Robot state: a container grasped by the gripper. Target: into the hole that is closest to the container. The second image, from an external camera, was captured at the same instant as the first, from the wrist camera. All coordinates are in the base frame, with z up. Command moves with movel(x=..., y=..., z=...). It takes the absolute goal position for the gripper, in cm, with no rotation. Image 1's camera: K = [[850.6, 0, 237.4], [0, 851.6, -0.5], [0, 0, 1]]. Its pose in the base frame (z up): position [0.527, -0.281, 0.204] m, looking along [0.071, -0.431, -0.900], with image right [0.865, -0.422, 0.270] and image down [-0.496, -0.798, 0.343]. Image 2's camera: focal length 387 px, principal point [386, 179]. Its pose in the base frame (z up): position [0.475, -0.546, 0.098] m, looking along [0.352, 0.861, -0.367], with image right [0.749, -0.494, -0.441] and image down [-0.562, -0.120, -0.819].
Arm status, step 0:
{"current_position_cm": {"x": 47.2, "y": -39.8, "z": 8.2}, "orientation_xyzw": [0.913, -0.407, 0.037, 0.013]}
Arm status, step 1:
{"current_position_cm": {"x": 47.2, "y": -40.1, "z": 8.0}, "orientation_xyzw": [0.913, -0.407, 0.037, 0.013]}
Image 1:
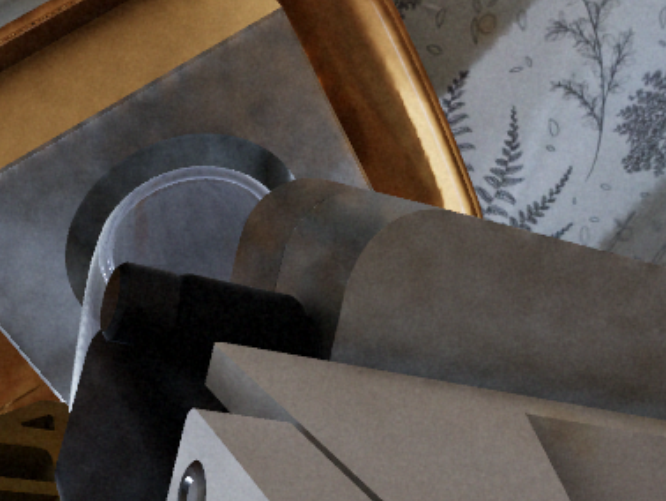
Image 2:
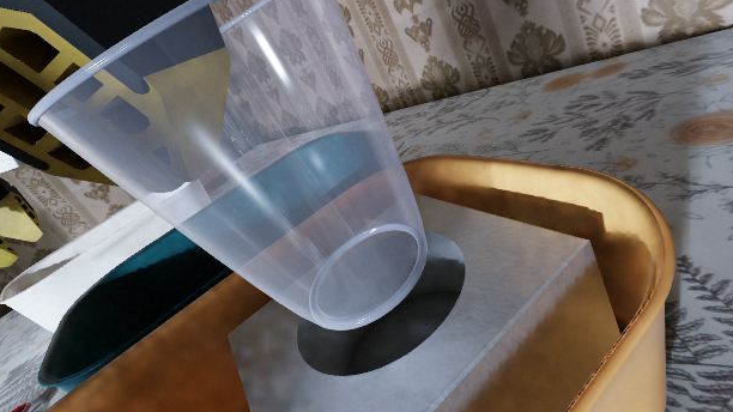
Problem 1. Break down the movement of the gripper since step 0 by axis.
{"x": 0.0, "y": -0.3, "z": -0.2}
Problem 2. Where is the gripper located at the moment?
{"x": 47.2, "y": -40.1, "z": 8.0}
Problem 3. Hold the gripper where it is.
movel(x=47.2, y=-40.1, z=8.0)
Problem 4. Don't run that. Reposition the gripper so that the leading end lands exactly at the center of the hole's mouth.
movel(x=47.1, y=-40.5, z=7.4)
